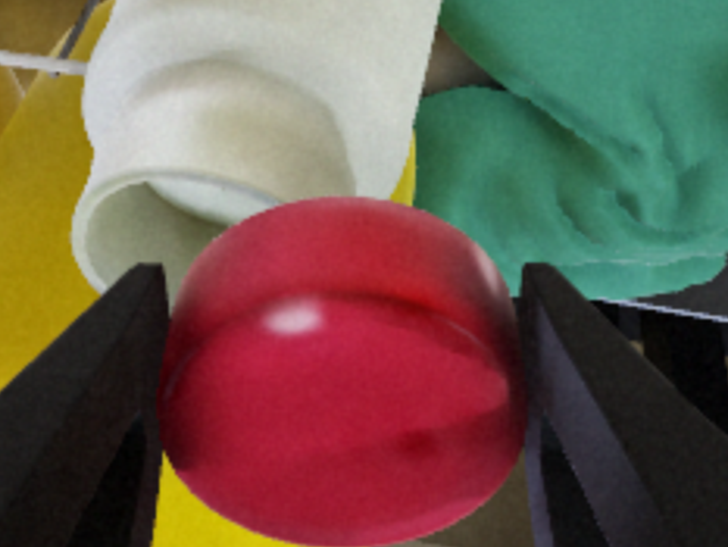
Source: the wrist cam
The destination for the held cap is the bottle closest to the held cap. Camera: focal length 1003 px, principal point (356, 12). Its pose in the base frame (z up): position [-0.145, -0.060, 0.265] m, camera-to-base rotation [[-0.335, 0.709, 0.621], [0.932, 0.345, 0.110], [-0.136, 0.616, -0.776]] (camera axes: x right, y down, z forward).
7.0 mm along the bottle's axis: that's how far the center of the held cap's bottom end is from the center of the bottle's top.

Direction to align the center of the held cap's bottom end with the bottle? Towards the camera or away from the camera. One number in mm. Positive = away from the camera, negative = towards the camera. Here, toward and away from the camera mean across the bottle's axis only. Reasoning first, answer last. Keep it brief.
Leading end at (343, 332), bottle at (201, 264)
Gap along the axis ≈ 7.0 mm
Pushed straight on, it lands at (352, 280)
Its miss has a component of 19.3 px towards the camera
Scale that way ≈ 5.11 px/mm
Offset = 19.3 / 5.11 = 3.8 mm
So: +3.8

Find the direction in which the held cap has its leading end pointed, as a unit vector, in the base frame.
[0.23, -0.06, -0.97]

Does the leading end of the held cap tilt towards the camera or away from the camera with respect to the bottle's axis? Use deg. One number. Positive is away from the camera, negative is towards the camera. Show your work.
If it were straight, the held cap would be seen about 57° from end-on
It's seen about 45° from end-on
Its back end leans 57 - 45 = 12° towards the camera, so its leading end points away from the camera
So: +12

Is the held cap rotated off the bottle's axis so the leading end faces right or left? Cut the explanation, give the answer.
Left

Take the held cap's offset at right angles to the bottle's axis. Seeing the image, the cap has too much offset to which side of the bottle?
The right

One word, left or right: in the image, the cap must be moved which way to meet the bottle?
left

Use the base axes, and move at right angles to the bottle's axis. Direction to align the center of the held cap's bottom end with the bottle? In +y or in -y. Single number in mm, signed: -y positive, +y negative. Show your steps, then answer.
Move right ≈ -17.9 mm, along [-0.15, 0.99, 0.00]
Move away from the camera ≈ 3.8 mm, along [0.99, 0.15, 0.00]
y: -17.9 × 0.99 + 3.8 × 0.15 = -17.2 mm
So: +17.2

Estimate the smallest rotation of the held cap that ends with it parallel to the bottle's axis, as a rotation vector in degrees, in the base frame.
[3, 13, 0]

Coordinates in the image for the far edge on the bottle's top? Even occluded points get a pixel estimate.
(189, 340)

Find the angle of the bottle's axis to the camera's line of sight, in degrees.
55

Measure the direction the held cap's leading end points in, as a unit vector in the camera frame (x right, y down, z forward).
[0.00, -0.45, 0.89]

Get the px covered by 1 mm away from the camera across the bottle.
5.0

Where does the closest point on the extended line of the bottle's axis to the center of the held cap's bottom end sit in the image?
(185, 314)
